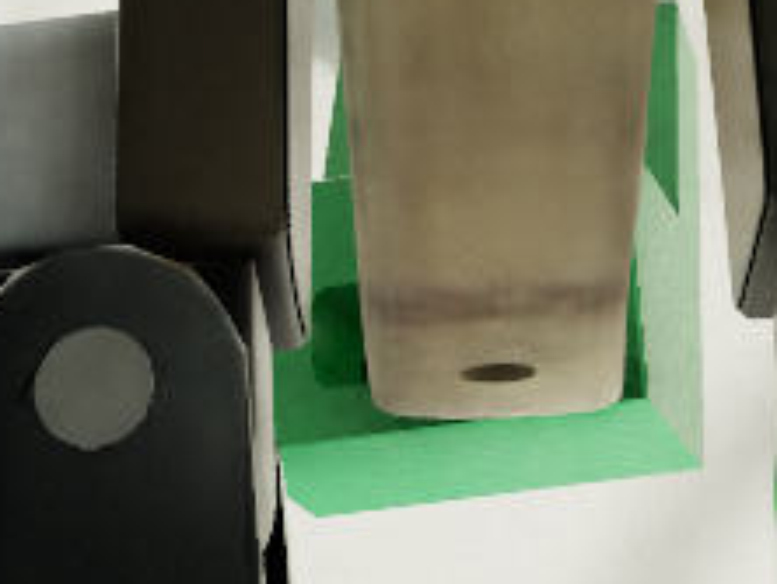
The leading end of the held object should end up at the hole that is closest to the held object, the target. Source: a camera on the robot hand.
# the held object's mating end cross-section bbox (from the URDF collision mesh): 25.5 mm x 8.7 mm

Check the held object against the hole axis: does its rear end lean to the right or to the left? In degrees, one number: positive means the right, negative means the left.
15
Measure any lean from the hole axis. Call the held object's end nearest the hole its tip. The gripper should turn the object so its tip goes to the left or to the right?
So the tip goes to the right.
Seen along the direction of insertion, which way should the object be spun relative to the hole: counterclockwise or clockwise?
It should be spun counterclockwise.
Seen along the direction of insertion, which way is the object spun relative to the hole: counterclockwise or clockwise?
It's spun clockwise.
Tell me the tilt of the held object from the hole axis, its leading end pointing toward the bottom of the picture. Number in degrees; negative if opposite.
-2
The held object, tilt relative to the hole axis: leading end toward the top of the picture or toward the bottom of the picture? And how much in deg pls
Up, 2 degrees
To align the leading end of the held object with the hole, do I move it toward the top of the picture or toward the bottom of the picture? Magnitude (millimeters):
Up, 6.8 mm
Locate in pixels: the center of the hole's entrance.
(436, 321)
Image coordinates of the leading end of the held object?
(500, 378)
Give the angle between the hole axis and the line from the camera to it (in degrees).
23 degrees
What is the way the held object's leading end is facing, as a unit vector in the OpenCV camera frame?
[0.02, 0.51, 0.86]
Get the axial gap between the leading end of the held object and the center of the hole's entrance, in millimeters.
1.1 mm
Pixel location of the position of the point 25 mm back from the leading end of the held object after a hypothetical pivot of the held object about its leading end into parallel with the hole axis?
(431, 306)
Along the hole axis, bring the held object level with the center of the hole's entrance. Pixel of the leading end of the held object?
(503, 381)
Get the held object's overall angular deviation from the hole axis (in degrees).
15 degrees
